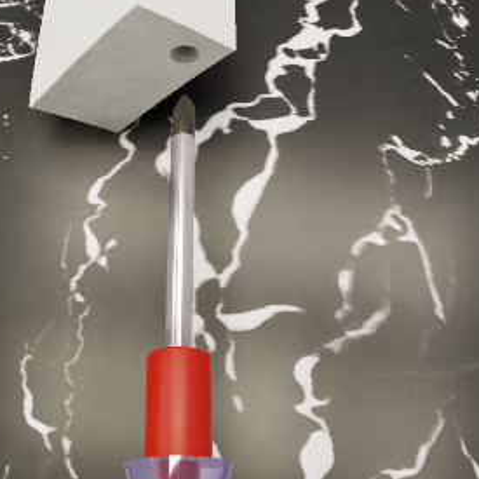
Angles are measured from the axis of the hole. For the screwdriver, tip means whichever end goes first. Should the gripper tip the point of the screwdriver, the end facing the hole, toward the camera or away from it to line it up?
Toward the camera
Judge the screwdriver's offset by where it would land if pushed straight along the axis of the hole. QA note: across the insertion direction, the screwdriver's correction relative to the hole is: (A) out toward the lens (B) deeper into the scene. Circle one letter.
B
